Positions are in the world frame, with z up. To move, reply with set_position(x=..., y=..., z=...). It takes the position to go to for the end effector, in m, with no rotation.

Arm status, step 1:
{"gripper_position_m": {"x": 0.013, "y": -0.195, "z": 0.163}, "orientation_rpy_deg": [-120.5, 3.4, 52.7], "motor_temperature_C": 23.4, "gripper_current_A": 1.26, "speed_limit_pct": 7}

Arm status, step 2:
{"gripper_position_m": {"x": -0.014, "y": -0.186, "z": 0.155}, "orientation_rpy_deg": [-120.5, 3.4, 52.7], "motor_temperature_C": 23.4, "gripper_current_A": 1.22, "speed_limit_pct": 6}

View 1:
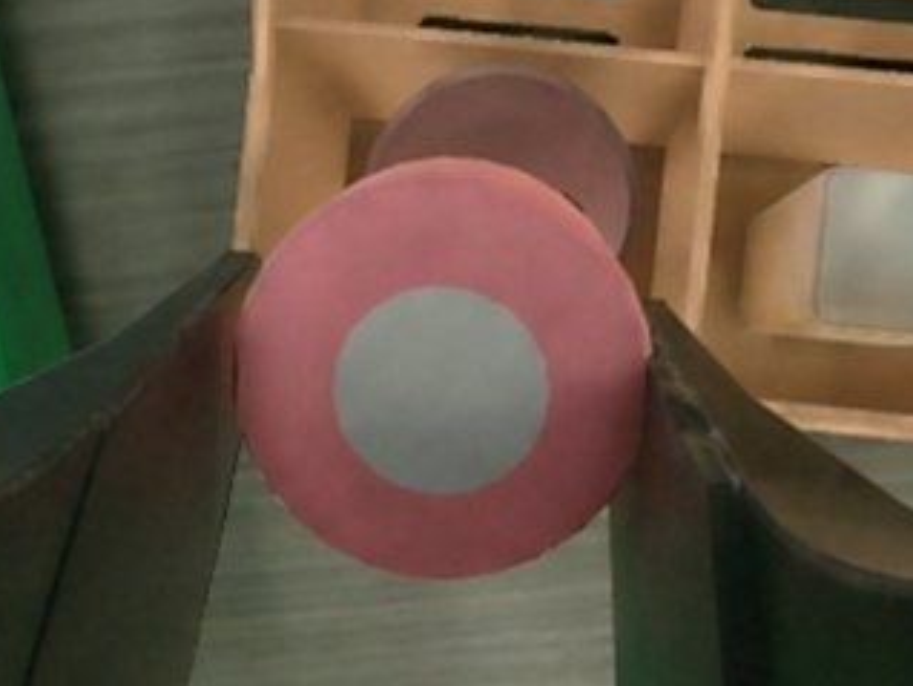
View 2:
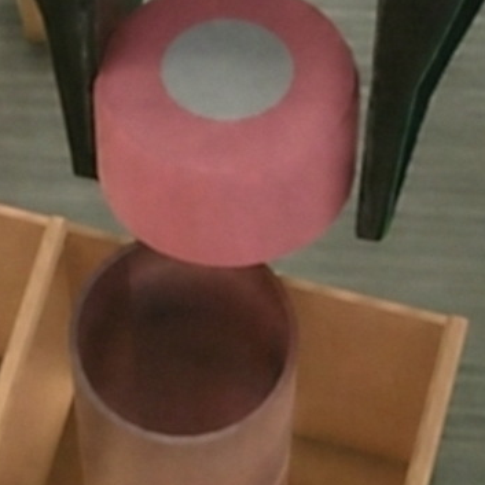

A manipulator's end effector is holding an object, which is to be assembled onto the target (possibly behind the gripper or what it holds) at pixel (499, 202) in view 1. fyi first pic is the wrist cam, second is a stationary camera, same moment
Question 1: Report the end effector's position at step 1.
{"x": 0.013, "y": -0.195, "z": 0.163}
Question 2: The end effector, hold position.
set_position(x=-0.014, y=-0.186, z=0.155)
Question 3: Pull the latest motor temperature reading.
23.4 C
